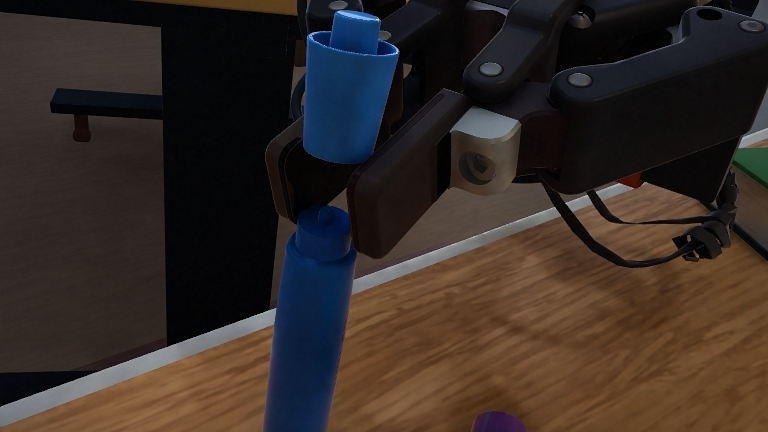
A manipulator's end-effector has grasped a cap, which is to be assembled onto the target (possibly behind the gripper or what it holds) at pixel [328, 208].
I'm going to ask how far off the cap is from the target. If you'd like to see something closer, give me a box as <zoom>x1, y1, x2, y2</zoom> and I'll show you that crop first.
<zoom>220, 0, 520, 300</zoom>
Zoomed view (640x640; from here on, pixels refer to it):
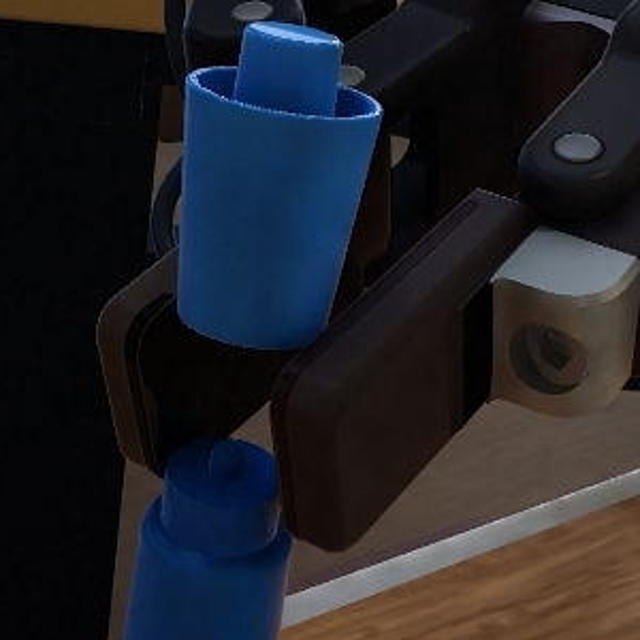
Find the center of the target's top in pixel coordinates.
(230, 444)
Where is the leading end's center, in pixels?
(251, 321)
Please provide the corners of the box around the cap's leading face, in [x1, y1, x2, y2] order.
[175, 293, 325, 351]
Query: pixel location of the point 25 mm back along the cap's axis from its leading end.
(290, 59)
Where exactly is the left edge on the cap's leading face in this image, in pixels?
(175, 309)
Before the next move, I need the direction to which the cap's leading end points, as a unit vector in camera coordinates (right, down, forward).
[-0.17, 0.89, 0.43]
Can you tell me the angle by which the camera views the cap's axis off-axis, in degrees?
69°
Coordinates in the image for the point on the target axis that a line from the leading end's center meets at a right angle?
(248, 322)
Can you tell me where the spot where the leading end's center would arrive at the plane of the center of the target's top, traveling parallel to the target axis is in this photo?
(232, 442)
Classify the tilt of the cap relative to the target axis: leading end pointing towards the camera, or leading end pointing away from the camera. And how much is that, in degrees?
towards, 9°
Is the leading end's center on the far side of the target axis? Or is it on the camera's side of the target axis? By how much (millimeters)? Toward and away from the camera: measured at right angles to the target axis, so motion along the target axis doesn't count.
far side, 0.3 mm
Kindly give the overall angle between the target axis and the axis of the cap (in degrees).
9°
